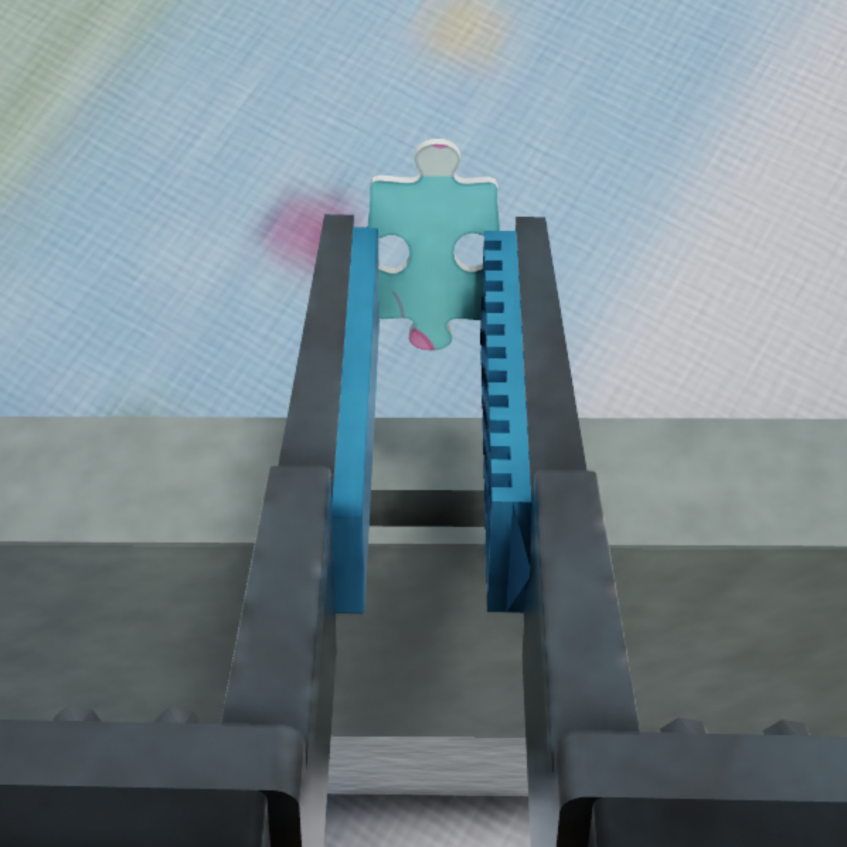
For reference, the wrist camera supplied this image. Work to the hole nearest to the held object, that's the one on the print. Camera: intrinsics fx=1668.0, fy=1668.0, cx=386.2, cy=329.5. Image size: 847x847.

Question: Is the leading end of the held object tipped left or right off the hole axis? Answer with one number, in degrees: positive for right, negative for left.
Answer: -1.5
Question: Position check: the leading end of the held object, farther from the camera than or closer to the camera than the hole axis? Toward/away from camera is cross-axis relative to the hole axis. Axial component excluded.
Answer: farther
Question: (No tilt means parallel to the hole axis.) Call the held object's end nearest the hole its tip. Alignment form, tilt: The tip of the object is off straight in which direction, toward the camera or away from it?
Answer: The tip is off straight by 4.8° toward the camera.
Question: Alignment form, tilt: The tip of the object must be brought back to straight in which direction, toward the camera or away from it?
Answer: The tip must be brought back 4.8° away from the camera.
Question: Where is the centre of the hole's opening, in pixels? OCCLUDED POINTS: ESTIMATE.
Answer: x=445, y=508
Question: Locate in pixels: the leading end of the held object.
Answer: x=430, y=347
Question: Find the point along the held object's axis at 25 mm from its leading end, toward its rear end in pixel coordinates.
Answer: x=434, y=173
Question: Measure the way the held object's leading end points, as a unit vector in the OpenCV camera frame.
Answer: [0.00, 0.83, 0.56]
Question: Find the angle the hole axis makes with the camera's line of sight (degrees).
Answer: 44.7°
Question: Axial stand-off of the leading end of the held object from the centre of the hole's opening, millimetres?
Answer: 27.8 mm
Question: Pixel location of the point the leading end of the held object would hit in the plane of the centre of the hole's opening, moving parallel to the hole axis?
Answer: x=431, y=504
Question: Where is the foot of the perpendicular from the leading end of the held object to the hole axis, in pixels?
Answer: x=445, y=351
